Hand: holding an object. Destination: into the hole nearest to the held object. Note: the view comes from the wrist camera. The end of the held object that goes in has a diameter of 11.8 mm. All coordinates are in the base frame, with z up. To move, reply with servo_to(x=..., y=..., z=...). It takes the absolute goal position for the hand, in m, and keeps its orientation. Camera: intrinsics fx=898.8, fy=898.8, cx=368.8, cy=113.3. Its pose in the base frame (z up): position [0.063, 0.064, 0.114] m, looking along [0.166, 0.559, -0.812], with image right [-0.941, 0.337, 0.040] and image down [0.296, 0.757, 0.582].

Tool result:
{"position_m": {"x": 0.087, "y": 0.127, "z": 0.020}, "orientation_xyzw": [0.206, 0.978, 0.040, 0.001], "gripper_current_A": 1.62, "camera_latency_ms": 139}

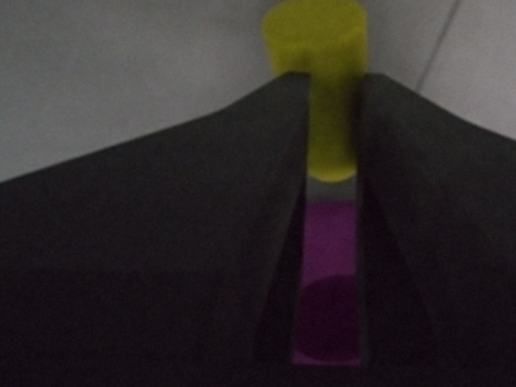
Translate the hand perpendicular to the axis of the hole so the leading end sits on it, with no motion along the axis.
servo_to(x=0.089, y=0.127, z=0.028)
